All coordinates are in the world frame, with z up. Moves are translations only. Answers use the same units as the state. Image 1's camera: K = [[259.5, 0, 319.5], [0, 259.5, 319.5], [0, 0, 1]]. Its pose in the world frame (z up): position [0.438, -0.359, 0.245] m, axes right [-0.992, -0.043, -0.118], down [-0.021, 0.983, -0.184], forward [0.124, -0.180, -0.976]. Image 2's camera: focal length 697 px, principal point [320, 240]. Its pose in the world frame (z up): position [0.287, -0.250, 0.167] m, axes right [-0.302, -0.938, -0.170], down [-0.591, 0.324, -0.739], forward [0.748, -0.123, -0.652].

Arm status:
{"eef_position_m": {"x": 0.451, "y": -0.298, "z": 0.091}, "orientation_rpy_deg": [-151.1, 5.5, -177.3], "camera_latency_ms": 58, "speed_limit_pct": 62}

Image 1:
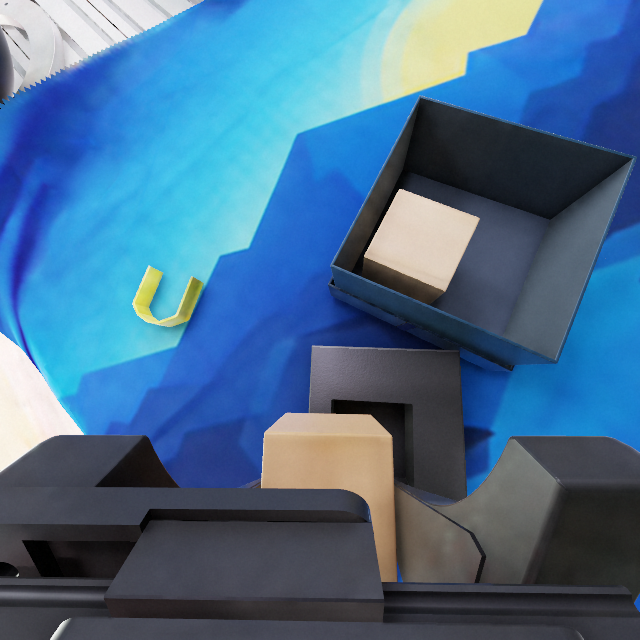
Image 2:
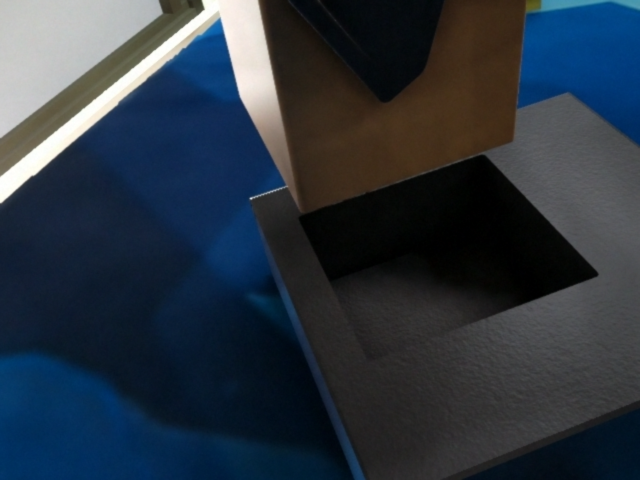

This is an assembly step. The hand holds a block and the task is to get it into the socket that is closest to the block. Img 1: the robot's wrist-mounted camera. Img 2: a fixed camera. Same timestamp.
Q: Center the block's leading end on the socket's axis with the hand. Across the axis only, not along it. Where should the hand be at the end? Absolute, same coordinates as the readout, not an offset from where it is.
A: {"x": 0.421, "y": -0.303, "z": 0.091}

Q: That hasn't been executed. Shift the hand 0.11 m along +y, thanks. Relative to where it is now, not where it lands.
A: {"x": 0.000, "y": 0.110, "z": 0.000}
